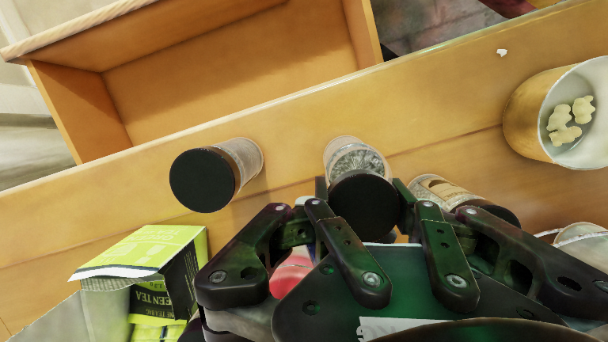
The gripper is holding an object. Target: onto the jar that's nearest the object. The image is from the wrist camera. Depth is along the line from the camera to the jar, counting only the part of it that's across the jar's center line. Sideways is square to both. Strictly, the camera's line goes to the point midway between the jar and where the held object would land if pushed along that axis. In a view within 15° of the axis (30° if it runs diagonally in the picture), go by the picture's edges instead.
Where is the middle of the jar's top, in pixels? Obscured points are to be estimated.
[357, 174]
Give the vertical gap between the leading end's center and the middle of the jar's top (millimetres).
16.3
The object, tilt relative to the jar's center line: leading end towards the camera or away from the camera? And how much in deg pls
0.9° towards
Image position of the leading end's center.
[358, 202]
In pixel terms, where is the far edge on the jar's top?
[371, 200]
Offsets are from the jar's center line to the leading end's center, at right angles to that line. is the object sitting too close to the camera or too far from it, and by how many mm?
too far from the camera, 12.1 mm
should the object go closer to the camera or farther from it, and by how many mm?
closer to the camera, 12.1 mm
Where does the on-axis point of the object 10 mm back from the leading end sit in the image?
[361, 208]
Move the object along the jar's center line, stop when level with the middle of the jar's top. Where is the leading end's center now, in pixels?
[355, 194]
